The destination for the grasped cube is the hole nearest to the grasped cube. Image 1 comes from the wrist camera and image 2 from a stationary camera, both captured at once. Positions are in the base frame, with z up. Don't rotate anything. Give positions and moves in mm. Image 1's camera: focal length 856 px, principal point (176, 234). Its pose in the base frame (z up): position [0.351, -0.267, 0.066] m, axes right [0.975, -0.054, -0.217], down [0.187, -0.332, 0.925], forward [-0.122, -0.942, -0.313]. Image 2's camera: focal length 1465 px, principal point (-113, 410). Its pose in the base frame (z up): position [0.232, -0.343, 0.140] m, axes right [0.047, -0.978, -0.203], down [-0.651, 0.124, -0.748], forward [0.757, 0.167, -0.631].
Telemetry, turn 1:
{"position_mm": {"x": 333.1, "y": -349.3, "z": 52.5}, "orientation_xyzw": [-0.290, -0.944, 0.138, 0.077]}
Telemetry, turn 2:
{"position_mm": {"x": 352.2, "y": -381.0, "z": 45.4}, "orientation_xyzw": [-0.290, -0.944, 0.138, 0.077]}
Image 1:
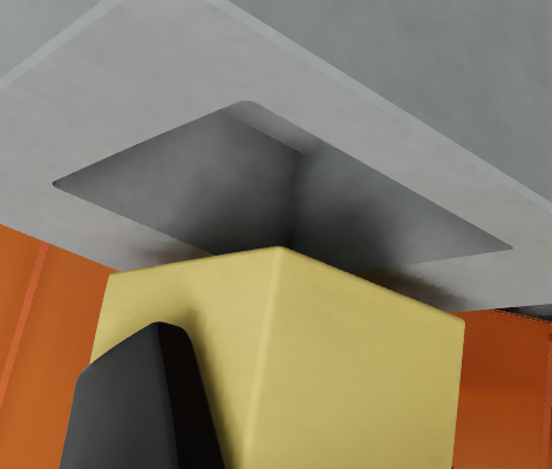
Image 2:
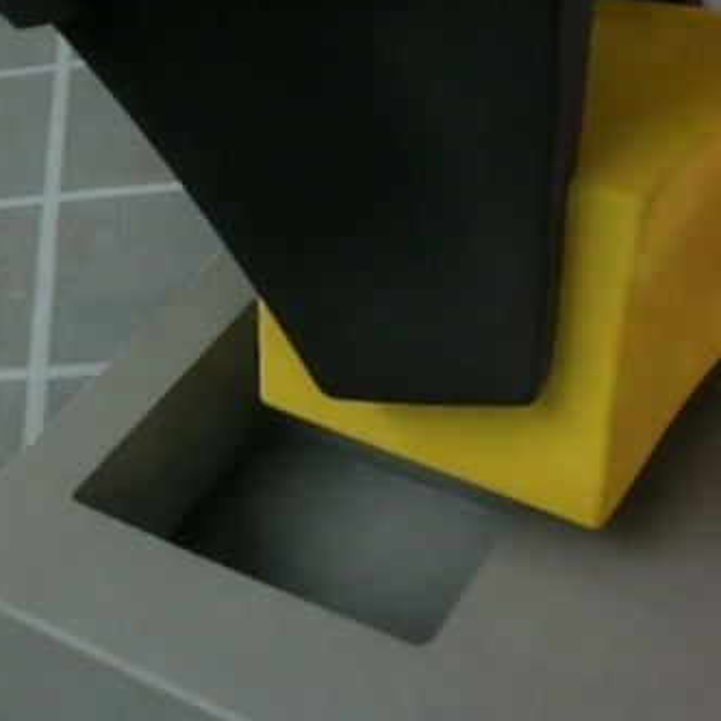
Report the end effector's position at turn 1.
{"x": 333.1, "y": -349.3, "z": 52.5}

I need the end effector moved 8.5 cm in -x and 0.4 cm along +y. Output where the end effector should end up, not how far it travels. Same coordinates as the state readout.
{"x": 267.2, "y": -377.0, "z": 45.4}

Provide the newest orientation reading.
[-0.290, -0.944, 0.138, 0.077]

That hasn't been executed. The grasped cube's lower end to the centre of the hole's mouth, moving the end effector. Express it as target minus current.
{"x": -3.5, "y": 17.7, "z": -4.3}
